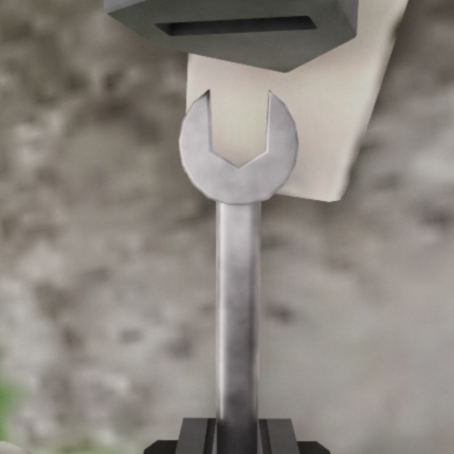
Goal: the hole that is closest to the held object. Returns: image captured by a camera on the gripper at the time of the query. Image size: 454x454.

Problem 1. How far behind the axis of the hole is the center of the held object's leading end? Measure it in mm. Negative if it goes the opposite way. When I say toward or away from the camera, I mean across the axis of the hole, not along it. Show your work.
Leading end at (239, 90), hole at (235, 26)
Gap along the axis ≈ 7.7 mm
Pushed straight in, it lands at (240, 47)
Its miss has a component of 20.5 px away from the viewer
Scale that way ≈ 1.48 px/mm
Offset = 20.5 / 1.48 = 13.9 mm
Final answer: 13.9
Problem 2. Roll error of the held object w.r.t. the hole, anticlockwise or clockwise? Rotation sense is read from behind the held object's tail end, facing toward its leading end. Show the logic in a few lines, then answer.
Across its leading end, its midline runs from (200, 89) to (278, 90)
Matched to the hole, that would run from (202, 91) to (277, 88)
So it's rolled about 16° clockwise
Final answer: clockwise
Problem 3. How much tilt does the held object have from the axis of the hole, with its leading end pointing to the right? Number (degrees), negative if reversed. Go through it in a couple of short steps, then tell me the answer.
Leading end at (239, 90)
50 mm back along its center line: (237, 350)
If it were straight, that would be at (233, 351)
The difference has a component of 3.8 px to the right
At about 4.96 px/mm, that's 3.8 / 4.96 = 0.8 mm
Its tail end leans asin(0.8 / 50) = 1° that way, so its leading end points to the left
Final answer: -1
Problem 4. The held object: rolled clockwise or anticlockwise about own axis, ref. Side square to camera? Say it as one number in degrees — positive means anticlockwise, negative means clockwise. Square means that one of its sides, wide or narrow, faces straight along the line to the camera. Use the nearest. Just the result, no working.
1
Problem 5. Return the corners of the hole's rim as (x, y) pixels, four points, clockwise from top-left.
(152, 23), (308, 15), (318, 29), (170, 36)
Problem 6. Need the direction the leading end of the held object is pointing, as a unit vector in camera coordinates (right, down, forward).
[0.01, -0.98, -0.21]
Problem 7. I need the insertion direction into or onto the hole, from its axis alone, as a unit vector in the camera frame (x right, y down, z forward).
[0.03, -0.98, -0.17]
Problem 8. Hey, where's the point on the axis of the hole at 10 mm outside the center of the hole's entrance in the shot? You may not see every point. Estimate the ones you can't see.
(234, 88)
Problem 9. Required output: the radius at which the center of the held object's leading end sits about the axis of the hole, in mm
13.9 mm
